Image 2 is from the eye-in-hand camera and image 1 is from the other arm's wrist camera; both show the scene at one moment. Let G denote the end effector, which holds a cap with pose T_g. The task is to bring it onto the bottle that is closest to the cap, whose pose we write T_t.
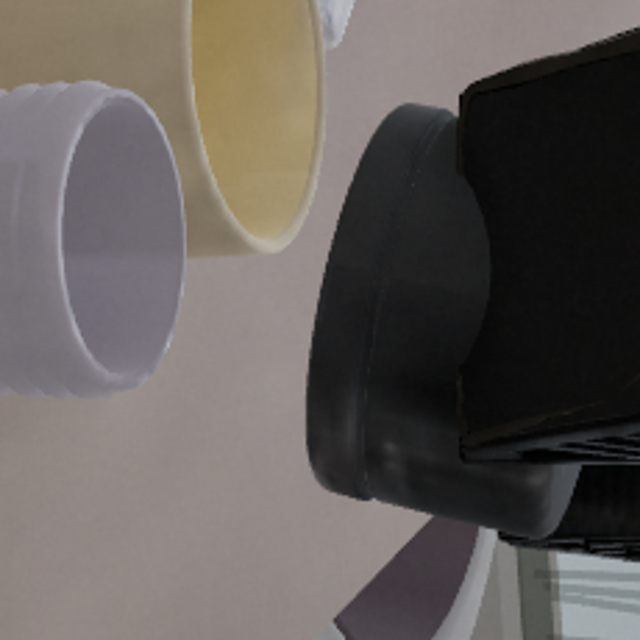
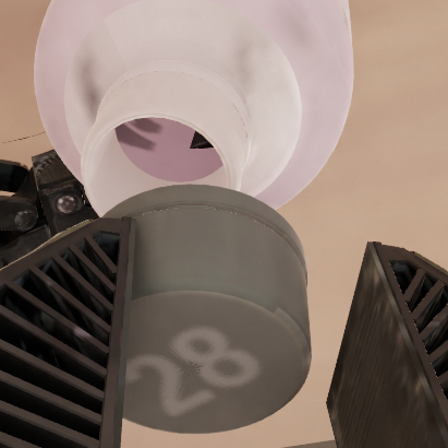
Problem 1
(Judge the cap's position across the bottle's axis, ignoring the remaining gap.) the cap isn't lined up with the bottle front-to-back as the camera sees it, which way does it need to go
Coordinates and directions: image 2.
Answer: forward, toward the camera
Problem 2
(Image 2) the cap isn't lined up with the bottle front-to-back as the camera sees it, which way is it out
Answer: back, away from the camera
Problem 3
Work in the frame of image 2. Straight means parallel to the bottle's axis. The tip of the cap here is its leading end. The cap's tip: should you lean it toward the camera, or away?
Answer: away
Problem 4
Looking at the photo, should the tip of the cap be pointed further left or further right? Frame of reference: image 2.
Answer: It should be pointed further right.
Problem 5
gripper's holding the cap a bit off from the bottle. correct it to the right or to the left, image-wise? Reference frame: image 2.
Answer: to the left
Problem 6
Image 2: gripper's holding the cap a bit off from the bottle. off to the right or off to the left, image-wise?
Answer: to the right
